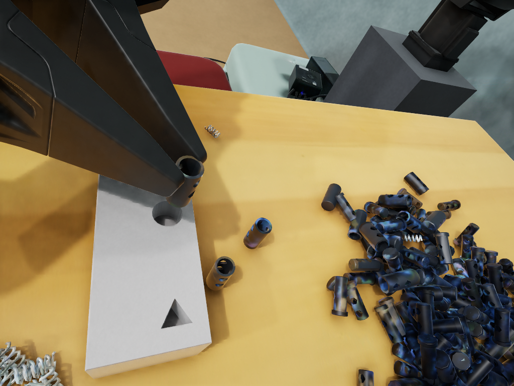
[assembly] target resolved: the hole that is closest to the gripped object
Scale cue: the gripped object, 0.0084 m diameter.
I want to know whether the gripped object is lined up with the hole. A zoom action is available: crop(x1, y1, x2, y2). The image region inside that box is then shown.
crop(110, 130, 230, 250)
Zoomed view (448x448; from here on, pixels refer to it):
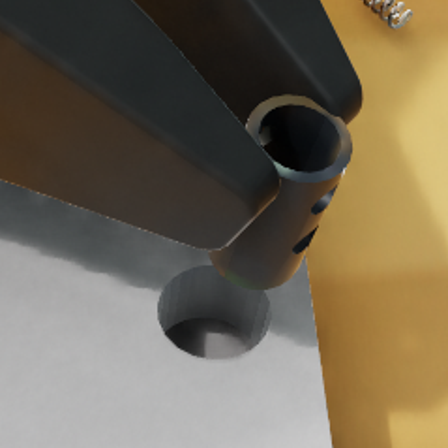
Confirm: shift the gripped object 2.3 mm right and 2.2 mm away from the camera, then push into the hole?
Not yet. That move goes the wrong way. Swing the gripped object's tail end 5 deg left and 3 deg away from the camera, pivoting on its lower end. Shift the gripped object 2.3 mm left and 2.2 mm away from the camera. Then push it straight in.
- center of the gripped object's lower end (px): (254, 251)
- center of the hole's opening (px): (215, 311)
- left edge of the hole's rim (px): (158, 300)
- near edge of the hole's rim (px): (204, 358)
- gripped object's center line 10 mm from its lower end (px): (278, 192)
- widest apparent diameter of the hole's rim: 114 px
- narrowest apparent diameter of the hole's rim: 94 px
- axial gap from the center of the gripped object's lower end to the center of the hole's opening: 15.0 mm
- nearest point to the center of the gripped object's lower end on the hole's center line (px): (232, 227)
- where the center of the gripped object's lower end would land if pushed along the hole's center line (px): (234, 333)
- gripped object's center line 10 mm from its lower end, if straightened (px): (269, 185)
